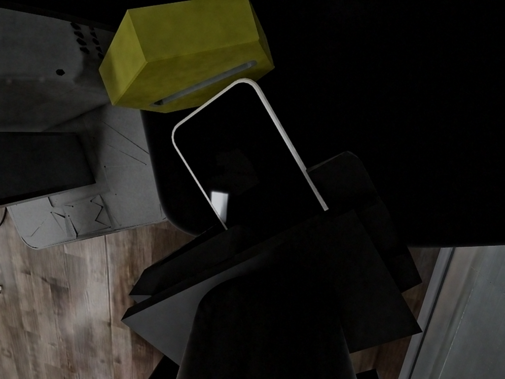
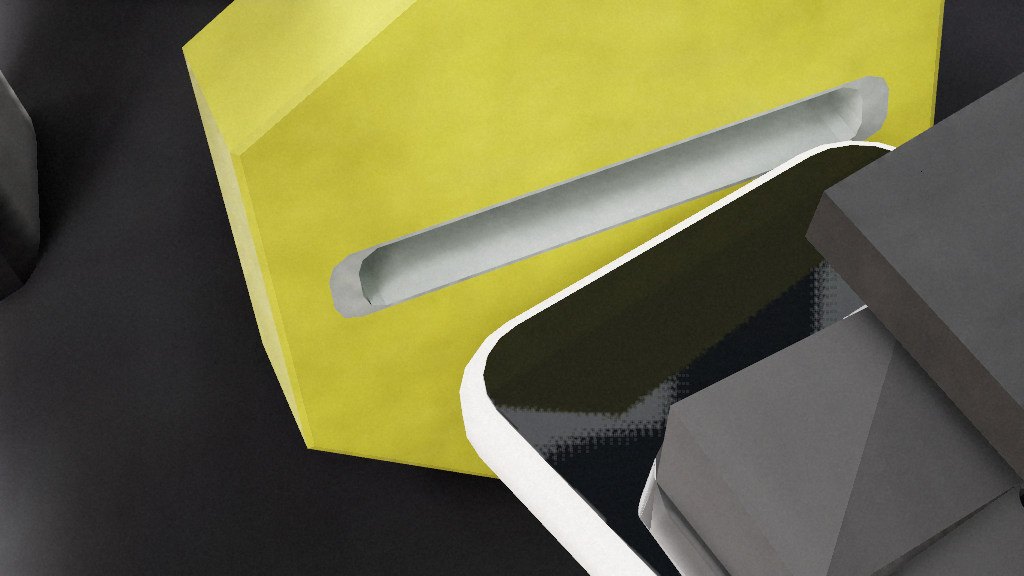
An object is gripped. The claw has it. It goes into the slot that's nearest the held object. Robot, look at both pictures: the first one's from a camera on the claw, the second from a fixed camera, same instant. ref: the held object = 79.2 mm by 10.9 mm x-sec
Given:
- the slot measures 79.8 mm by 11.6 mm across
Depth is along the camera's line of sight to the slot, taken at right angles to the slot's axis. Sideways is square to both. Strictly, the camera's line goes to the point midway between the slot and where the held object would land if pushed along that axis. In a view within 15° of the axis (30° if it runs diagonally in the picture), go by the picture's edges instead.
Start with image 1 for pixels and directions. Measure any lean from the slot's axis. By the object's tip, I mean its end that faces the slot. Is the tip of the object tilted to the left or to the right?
The tip is tilted to the left.
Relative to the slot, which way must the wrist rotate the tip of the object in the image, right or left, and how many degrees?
Right, 13 degrees
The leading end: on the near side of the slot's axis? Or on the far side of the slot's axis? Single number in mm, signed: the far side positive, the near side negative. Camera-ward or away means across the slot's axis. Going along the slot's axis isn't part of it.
0.3
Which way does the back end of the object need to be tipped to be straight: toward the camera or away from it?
The back end needs to be tipped away from the camera.
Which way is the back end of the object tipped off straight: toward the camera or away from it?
The back end is tipped toward the camera.
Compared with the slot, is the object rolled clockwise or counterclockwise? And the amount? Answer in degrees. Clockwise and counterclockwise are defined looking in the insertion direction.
Clockwise, 1°
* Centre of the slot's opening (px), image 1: [200, 85]
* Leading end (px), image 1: [206, 103]
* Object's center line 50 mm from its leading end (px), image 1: [240, 161]
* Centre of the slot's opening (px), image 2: [618, 194]
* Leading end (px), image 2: [655, 253]
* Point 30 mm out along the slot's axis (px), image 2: [708, 331]
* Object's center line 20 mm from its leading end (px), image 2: [747, 334]
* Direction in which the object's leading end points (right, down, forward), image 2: [-0.58, -0.56, 0.59]
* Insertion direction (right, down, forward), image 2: [-0.37, -0.65, 0.66]
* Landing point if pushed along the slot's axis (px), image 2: [617, 196]
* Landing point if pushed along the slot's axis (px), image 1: [200, 85]
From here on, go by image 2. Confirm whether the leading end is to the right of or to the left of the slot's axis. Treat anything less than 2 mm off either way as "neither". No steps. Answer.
neither
